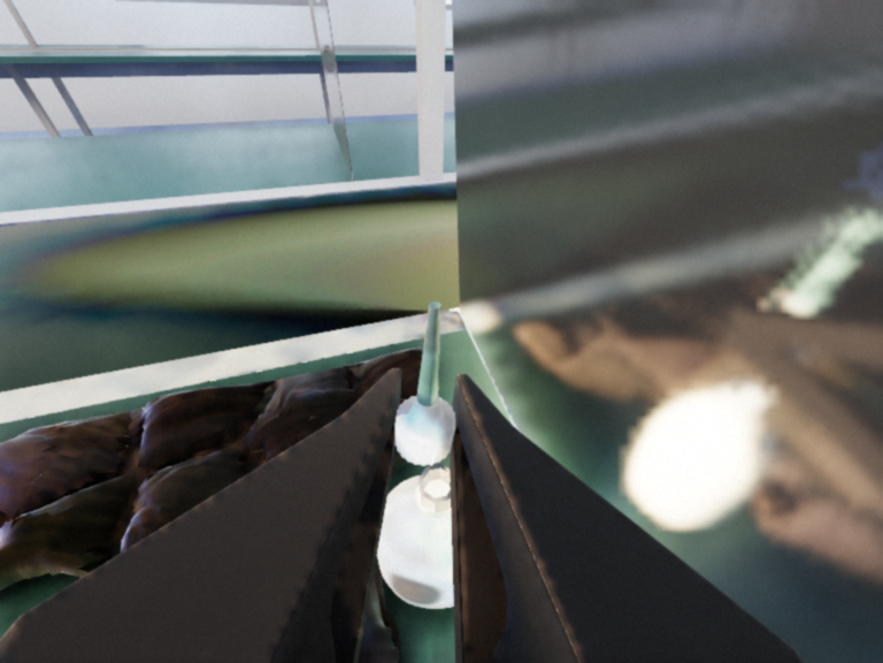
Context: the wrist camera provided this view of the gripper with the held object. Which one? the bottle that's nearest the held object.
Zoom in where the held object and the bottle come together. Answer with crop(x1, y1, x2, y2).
crop(310, 310, 560, 560)
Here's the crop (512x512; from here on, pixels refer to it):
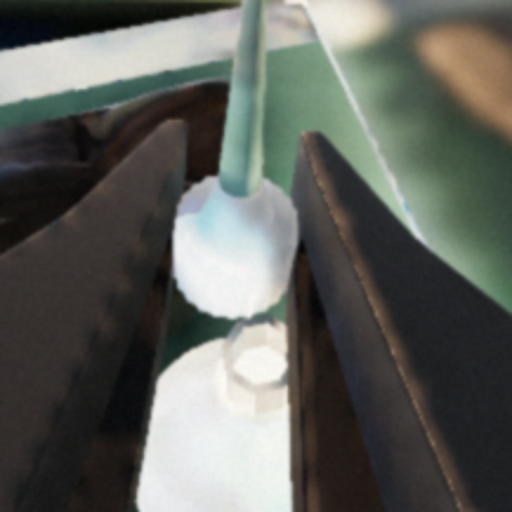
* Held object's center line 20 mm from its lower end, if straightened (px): (230, 169)
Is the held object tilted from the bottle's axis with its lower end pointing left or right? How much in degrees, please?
Left, 4°
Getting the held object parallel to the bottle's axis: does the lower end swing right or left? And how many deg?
Right, 4°
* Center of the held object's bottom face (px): (233, 262)
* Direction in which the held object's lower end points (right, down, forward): [-0.08, 0.74, 0.67]
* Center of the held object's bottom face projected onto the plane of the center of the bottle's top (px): (235, 336)
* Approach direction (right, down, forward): [-0.02, 0.75, 0.66]
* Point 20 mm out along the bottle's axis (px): (262, 283)
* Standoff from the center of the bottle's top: 20.7 mm
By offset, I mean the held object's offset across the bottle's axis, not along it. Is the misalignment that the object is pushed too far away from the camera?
Yes
